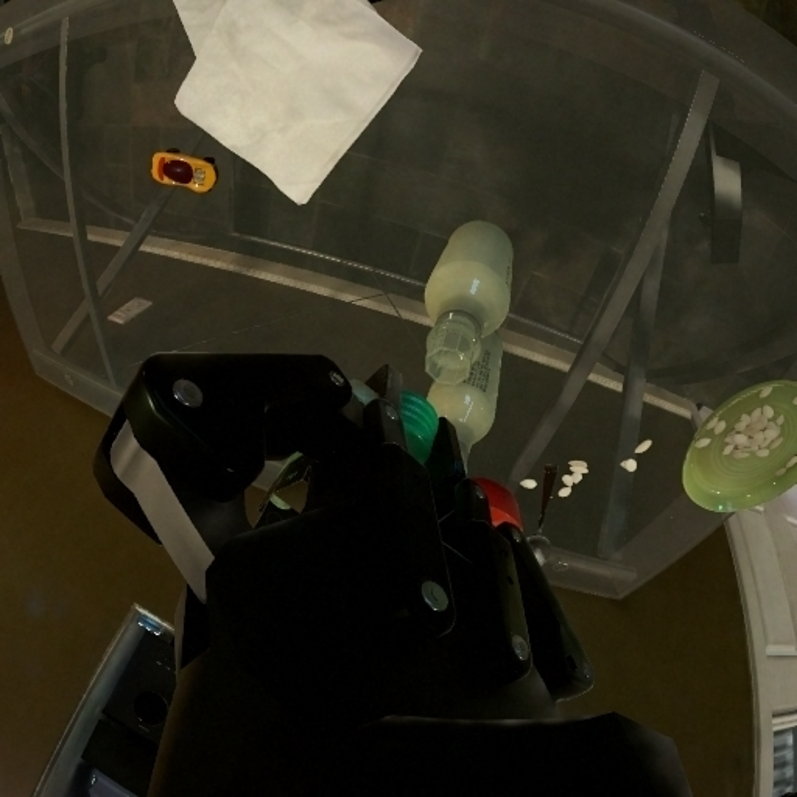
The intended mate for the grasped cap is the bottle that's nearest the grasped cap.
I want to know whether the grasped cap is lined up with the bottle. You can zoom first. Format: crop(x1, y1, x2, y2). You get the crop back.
crop(330, 310, 500, 480)
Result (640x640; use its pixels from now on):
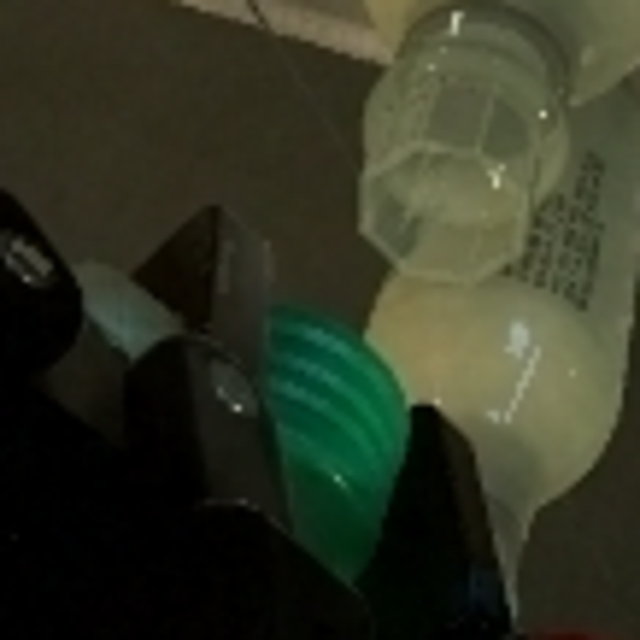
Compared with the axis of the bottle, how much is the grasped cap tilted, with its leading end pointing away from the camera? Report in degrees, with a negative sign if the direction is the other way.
0
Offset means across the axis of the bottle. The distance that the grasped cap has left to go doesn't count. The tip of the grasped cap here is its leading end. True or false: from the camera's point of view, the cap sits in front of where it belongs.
False
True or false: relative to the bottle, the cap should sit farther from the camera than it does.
False
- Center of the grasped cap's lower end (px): (284, 400)
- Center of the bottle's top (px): (442, 214)
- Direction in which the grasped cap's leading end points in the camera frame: [0.26, -0.62, 0.74]
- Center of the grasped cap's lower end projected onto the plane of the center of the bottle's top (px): (352, 220)
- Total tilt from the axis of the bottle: 0°
